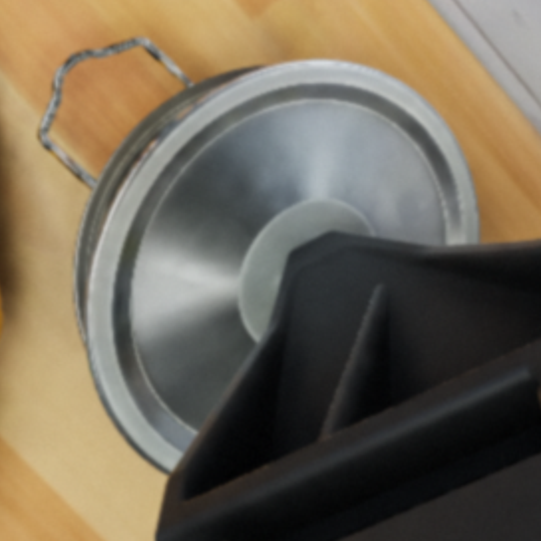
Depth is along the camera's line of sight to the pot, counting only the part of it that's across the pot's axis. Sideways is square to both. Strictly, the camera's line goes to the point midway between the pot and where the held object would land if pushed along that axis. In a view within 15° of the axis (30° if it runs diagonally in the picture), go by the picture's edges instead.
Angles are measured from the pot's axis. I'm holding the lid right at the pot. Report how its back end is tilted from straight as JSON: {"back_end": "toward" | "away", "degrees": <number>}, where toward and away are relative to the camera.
{"back_end": "away", "degrees": 16.8}
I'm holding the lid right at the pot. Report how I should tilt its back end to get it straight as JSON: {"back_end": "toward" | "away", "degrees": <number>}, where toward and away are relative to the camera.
{"back_end": "toward", "degrees": 16.8}
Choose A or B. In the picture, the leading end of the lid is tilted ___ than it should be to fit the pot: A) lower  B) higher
B
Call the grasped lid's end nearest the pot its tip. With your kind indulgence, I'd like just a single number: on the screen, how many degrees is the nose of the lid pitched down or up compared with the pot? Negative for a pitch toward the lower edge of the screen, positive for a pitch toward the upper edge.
+2.1°
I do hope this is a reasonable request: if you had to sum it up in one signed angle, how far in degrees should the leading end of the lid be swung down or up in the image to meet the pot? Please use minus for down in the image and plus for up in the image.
-2.1°
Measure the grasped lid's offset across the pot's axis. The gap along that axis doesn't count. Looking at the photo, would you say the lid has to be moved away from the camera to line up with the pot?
No
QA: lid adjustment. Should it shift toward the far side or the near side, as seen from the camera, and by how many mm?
Near side, 2 mm
